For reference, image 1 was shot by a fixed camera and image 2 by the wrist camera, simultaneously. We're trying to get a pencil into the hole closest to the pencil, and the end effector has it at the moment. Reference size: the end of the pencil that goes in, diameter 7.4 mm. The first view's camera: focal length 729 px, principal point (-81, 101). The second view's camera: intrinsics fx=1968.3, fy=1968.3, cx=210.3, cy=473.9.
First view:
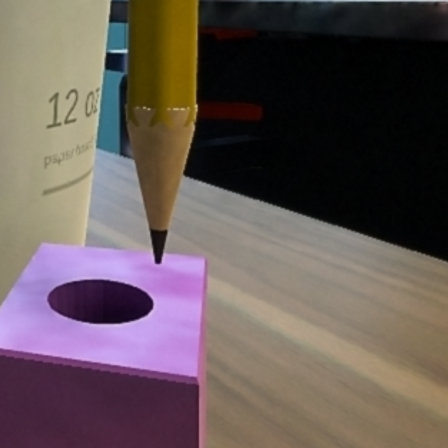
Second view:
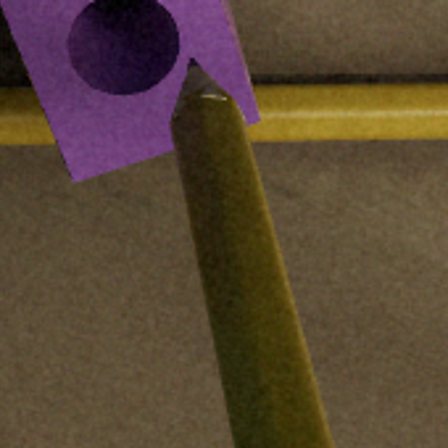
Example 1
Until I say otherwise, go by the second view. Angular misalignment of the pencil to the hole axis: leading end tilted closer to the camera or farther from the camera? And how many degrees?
farther, 4 degrees
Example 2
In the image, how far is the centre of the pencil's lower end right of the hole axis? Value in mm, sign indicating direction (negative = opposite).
+6.7
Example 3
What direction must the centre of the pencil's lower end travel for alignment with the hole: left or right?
left
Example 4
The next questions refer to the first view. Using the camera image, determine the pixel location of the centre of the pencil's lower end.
(158, 263)
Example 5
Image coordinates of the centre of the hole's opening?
(99, 300)
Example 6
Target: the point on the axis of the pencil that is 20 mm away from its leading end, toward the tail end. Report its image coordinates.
(161, 82)
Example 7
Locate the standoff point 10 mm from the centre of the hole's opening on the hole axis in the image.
(98, 217)
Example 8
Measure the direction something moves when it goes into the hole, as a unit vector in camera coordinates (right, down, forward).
[0.06, 0.99, 0.16]
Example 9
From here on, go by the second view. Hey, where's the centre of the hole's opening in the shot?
(123, 44)
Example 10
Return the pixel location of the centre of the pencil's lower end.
(192, 60)
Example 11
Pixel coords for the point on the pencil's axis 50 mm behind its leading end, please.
(248, 296)
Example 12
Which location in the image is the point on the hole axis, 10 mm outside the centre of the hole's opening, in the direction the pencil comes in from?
(131, 89)
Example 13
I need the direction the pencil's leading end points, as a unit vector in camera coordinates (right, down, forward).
[-0.10, -0.57, 0.82]
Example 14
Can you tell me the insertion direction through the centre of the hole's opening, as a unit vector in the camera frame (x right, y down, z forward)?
[-0.11, -0.62, 0.77]
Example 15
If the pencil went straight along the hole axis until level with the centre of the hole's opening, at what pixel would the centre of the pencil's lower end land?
(186, 35)
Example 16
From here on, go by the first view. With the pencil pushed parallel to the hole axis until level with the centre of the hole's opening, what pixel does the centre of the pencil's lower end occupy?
(158, 312)
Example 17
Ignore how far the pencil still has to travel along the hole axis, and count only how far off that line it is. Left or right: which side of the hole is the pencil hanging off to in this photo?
right
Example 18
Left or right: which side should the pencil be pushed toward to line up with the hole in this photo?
left
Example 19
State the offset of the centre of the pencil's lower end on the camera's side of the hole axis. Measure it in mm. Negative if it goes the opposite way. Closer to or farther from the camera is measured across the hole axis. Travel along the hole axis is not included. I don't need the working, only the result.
+2.1
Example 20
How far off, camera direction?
2.1 mm too close to the camera.
